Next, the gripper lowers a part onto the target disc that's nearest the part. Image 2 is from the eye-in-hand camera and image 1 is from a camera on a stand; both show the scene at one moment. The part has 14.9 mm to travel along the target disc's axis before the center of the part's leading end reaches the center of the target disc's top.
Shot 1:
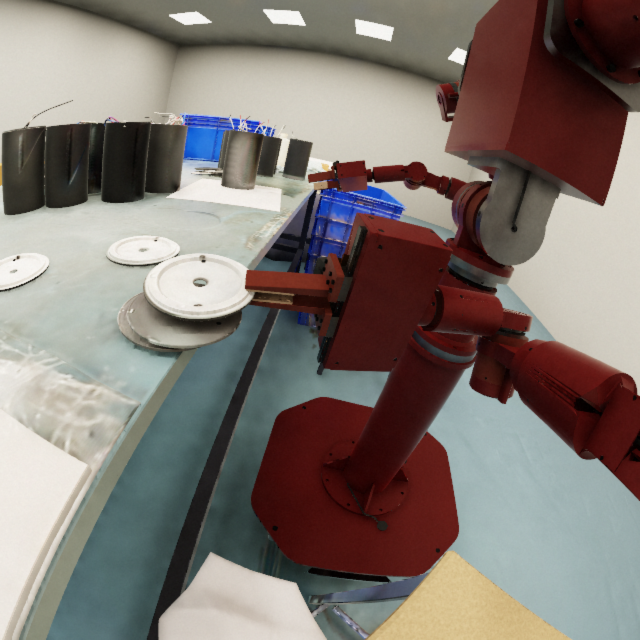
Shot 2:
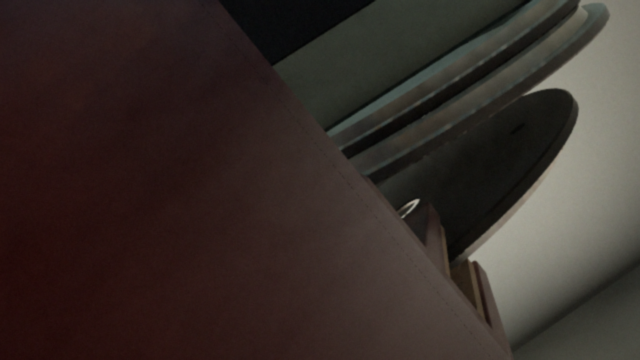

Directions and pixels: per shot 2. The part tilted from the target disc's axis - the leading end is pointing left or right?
Left
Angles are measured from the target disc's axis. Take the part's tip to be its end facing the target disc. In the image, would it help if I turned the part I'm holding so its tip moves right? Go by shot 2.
Yes
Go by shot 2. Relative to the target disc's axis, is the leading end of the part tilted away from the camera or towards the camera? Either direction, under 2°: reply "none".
none
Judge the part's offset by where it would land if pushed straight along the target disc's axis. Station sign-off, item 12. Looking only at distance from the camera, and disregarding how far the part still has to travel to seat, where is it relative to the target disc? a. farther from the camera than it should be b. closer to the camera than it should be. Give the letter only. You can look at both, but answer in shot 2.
b
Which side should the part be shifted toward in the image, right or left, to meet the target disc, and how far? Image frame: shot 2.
Right, 17.3 mm
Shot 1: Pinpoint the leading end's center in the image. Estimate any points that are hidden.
(199, 284)
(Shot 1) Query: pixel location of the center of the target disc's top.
(184, 308)
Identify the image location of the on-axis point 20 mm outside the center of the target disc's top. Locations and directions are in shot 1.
(184, 286)
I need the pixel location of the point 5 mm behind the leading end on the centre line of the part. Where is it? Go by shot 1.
(199, 278)
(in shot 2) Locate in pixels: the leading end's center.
(400, 212)
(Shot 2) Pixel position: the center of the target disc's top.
(427, 118)
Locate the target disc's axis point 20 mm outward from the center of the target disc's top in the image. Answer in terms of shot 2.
(468, 187)
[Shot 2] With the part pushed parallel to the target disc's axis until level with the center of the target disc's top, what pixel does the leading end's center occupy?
(367, 160)
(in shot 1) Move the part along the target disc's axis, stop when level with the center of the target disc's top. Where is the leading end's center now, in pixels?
(199, 299)
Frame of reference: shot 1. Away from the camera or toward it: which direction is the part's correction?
Toward the camera.
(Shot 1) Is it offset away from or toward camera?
Away
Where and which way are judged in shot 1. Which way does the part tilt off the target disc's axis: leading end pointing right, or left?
Right
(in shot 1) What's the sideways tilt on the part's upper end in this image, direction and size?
Left, 2°
